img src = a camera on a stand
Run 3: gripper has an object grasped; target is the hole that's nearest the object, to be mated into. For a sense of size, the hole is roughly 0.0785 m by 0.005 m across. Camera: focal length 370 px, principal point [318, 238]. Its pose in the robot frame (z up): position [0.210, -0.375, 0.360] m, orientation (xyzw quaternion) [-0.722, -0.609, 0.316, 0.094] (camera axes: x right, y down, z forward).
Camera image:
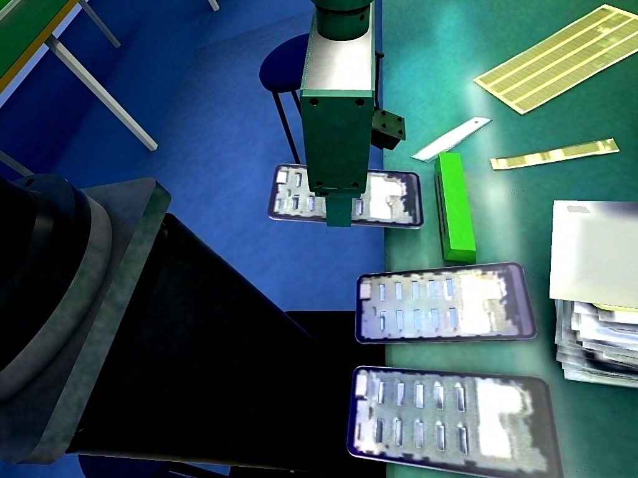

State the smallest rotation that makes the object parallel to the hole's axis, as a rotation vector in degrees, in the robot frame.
[0, 0, 0]

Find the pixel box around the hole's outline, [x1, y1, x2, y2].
[437, 175, 445, 235]

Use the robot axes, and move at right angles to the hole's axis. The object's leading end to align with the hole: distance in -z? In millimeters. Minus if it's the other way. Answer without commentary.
2.0

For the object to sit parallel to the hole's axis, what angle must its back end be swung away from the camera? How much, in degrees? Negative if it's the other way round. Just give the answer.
0

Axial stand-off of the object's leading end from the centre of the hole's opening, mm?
21.5 mm

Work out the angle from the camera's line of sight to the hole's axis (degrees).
74

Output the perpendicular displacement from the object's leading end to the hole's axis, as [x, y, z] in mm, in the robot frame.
[1.8, -1.0, -2.0]

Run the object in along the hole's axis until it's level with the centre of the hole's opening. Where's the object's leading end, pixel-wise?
[441, 201]

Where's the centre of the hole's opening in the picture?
[441, 203]

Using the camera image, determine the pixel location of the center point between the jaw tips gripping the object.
[340, 192]

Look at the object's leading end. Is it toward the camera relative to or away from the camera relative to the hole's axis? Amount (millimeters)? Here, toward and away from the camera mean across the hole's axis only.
Unclear from this view: probably between 11.0 mm toward and 5.0 mm away. A closer look or another angle would help.

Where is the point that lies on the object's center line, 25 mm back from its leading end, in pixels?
[398, 198]

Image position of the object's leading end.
[421, 199]

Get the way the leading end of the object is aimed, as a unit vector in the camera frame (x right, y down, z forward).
[1.00, 0.07, -0.03]

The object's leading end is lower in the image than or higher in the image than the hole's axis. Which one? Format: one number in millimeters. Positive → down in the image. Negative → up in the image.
-2.8

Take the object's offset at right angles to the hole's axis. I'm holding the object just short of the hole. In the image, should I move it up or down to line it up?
down

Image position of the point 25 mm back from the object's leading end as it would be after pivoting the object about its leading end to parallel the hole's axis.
[398, 197]
